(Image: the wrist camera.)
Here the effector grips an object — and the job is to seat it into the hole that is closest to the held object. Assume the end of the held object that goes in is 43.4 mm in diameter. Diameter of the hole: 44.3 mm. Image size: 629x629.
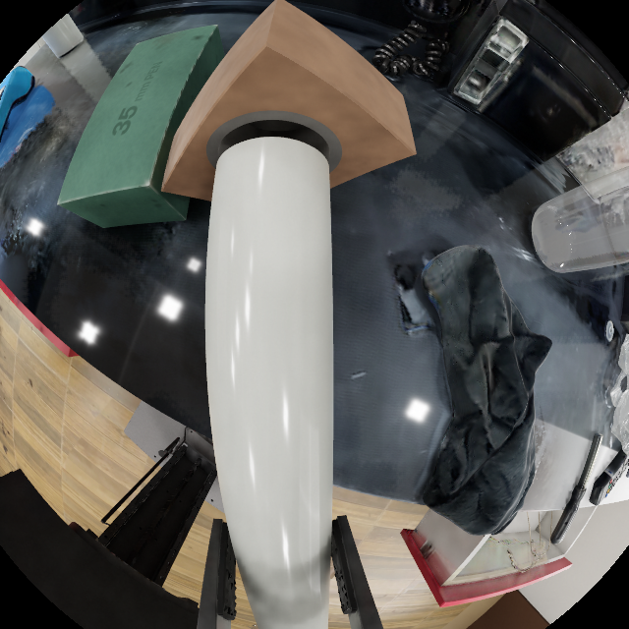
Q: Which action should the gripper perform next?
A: It's lined up and straight, so guide it straight in.
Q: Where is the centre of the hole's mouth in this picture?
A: [273, 156]
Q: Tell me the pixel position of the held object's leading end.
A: [272, 169]
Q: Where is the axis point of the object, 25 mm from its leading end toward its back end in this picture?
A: [270, 227]
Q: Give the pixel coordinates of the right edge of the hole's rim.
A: [328, 160]
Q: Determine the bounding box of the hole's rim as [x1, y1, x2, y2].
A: [218, 119, 330, 182]
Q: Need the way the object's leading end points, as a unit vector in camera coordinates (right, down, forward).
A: [-0.01, -1.00, 0.03]
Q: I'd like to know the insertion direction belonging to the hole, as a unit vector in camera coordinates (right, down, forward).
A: [0.00, -1.00, 0.03]
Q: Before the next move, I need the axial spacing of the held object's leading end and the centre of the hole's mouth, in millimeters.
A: 6
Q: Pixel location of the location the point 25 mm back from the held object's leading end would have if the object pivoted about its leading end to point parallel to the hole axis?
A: [269, 227]
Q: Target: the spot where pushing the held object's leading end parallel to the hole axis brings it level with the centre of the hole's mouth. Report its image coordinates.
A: [273, 156]
